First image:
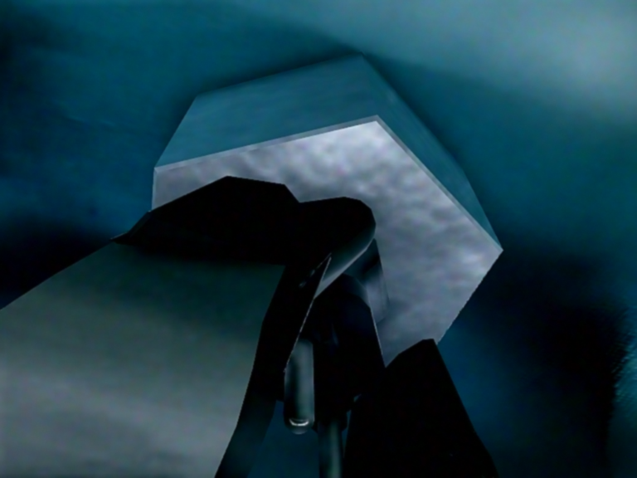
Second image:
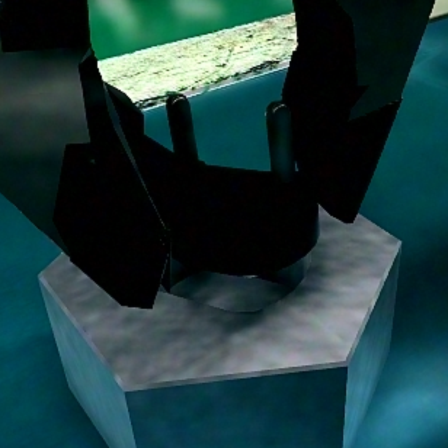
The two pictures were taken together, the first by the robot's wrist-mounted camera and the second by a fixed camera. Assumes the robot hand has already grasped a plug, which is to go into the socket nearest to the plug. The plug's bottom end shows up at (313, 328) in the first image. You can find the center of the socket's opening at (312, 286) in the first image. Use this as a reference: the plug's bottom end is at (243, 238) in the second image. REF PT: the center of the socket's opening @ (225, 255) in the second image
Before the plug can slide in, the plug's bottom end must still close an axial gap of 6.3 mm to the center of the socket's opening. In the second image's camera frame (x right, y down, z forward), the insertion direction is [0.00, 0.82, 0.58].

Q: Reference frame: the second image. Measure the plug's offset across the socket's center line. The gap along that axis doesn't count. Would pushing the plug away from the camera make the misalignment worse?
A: No
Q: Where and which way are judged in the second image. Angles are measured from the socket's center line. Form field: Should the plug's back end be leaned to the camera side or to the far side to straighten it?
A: The back end should be leaned 5.7° to the camera side.
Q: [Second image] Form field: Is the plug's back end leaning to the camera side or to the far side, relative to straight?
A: The back end leans 5.7° to the far side.
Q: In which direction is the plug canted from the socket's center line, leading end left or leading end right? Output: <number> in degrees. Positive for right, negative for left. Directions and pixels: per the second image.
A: 3.6
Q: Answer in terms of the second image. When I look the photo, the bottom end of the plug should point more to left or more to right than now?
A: left
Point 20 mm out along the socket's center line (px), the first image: (311, 375)
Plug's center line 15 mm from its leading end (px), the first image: (315, 393)
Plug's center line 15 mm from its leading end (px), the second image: (234, 167)
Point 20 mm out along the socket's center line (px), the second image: (218, 169)
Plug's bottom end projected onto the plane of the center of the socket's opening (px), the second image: (245, 264)
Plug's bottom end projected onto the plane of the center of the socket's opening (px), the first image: (314, 304)
